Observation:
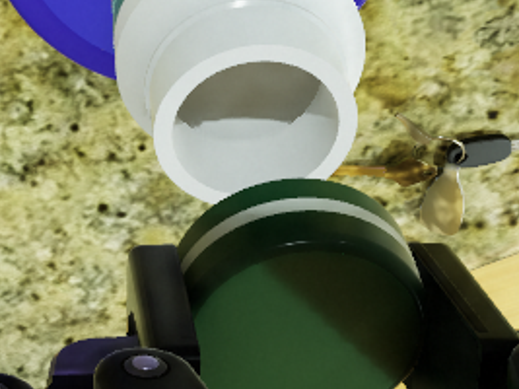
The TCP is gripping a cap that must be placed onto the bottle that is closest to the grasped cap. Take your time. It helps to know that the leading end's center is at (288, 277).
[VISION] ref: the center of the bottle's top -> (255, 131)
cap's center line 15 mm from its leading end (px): (303, 342)
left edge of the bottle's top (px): (155, 153)
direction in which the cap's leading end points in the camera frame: [-0.04, -0.56, 0.83]
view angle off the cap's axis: 41°
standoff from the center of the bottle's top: 36.1 mm
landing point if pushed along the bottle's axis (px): (257, 138)
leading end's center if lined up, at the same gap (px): (286, 270)

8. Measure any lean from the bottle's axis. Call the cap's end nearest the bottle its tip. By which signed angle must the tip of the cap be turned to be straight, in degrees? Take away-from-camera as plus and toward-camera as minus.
-6°

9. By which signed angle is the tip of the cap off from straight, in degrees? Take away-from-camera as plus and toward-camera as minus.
+6°

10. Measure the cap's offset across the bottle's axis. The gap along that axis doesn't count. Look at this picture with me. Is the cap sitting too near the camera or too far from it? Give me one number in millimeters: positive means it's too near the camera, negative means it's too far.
-1.7 mm

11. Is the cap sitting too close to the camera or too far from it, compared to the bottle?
Too far
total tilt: 6°
